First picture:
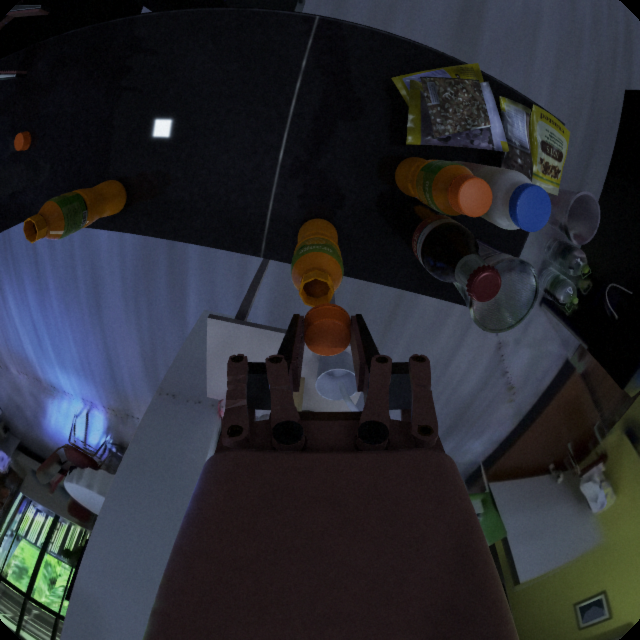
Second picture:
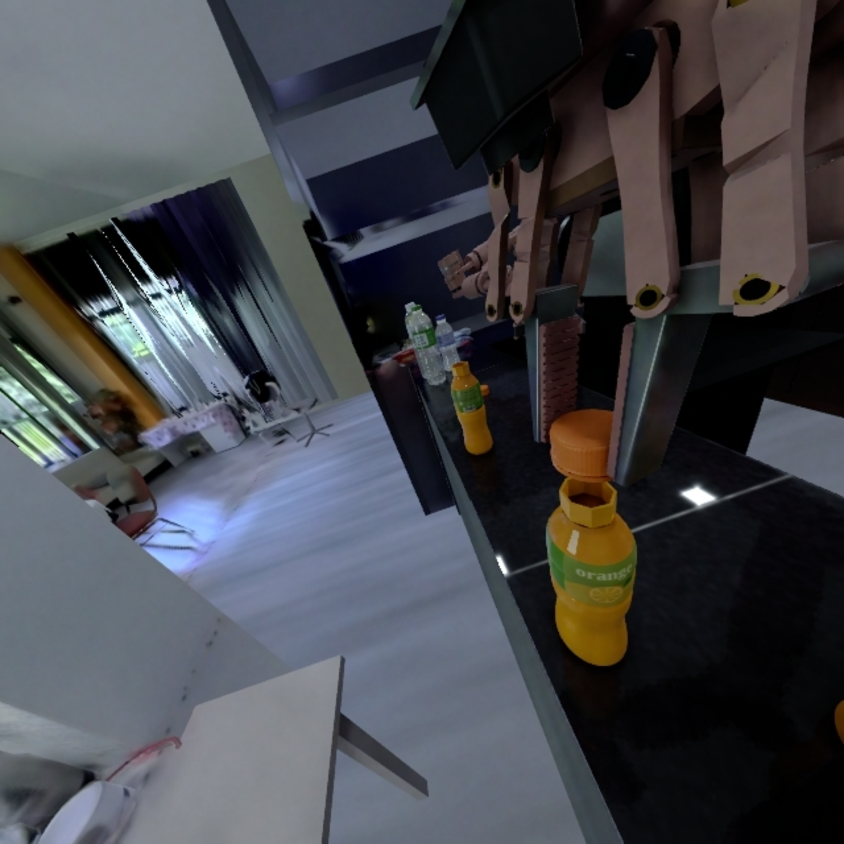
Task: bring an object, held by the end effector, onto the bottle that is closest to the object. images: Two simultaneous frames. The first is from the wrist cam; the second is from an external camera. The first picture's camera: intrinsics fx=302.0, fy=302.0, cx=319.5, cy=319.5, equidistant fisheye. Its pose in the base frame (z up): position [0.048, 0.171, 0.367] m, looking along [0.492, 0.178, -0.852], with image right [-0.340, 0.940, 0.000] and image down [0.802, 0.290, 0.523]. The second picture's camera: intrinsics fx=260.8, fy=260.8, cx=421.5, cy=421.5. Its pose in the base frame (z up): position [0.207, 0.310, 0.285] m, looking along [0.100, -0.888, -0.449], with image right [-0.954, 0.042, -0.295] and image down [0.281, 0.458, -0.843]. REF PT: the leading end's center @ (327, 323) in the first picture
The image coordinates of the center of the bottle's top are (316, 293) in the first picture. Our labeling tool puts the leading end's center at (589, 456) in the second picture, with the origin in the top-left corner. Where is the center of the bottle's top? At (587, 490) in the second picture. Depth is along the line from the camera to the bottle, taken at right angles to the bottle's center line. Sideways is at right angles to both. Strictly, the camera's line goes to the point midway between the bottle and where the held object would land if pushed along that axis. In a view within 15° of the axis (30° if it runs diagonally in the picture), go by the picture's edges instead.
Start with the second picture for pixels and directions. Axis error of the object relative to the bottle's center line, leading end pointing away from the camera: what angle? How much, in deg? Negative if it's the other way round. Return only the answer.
2.5
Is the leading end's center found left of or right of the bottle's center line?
Right
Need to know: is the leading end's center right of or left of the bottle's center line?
Right
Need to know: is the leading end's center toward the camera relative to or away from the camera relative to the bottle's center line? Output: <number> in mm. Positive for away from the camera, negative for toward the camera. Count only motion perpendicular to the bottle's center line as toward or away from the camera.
-10.2
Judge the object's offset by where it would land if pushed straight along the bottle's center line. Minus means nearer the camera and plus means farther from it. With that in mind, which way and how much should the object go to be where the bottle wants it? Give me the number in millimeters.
+10.2 mm
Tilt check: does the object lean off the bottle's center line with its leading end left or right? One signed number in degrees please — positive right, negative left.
2.3
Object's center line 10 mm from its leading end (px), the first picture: (327, 332)
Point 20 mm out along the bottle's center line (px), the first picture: (316, 305)
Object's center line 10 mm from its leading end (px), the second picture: (588, 439)
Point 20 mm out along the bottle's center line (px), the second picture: (586, 462)
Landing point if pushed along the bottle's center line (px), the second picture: (590, 505)
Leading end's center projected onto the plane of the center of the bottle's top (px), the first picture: (326, 301)
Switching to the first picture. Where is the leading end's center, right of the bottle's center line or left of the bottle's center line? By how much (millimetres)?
Right, 7.5 mm
